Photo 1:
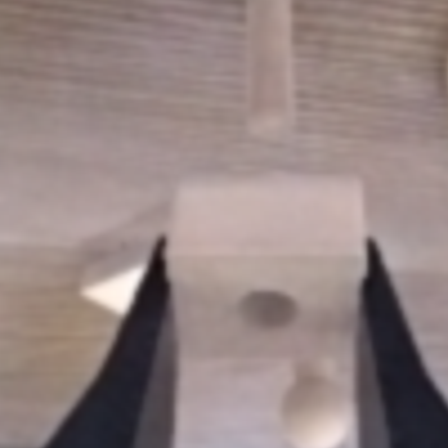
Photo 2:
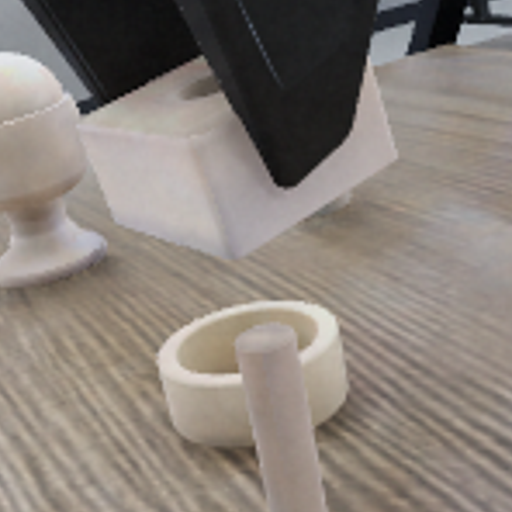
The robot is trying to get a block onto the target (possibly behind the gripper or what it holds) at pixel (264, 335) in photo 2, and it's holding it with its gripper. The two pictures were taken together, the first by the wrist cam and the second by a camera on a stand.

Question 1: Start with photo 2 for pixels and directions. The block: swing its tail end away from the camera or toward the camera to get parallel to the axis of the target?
away
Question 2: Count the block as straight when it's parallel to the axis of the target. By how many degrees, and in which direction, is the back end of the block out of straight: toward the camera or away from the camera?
5°, toward the camera
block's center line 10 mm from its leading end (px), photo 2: (226, 123)
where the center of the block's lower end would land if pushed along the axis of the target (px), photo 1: (266, 133)
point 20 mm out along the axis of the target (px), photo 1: (271, 220)
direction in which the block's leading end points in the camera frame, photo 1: [-0.02, -0.64, 0.77]
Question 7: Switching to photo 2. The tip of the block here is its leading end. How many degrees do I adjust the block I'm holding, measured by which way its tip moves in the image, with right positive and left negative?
-6°
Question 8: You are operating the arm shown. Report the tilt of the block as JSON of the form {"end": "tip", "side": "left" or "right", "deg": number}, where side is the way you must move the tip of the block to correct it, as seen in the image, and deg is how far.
{"end": "tip", "side": "left", "deg": 6}
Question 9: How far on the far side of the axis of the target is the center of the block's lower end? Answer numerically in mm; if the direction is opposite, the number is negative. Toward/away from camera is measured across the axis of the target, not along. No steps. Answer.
1
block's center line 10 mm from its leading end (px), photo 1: (266, 280)
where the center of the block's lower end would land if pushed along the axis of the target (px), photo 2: (280, 330)
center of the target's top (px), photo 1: (270, 125)
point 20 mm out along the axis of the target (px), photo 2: (234, 200)
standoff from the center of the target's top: 21 mm
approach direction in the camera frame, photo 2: [0.28, 0.89, 0.37]
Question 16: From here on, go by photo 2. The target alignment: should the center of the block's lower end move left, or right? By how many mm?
2 mm left
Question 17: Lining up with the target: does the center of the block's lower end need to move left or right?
left
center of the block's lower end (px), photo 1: (267, 230)
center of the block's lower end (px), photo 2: (250, 191)
